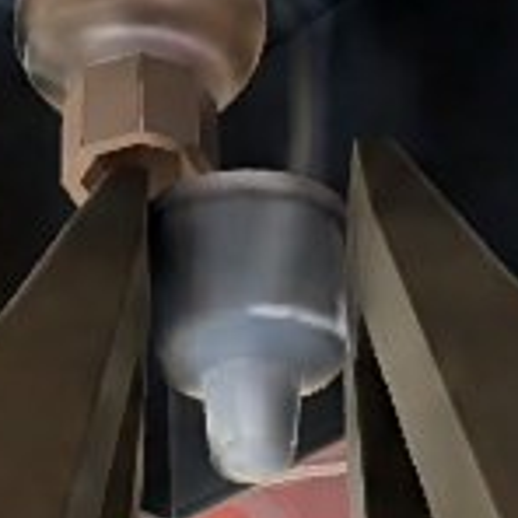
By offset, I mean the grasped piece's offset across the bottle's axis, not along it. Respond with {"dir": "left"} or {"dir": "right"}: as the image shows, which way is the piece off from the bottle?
{"dir": "right"}
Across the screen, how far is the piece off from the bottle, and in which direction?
8.2 mm to the right
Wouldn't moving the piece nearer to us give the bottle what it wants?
Yes
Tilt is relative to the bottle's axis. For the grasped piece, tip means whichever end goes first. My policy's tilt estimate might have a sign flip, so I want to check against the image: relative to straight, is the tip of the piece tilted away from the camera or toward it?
The tip is tilted toward the camera.
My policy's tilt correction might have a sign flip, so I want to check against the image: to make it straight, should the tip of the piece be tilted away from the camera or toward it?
The tip should be tilted away from the camera.
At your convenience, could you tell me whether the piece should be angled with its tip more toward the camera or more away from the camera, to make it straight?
Away
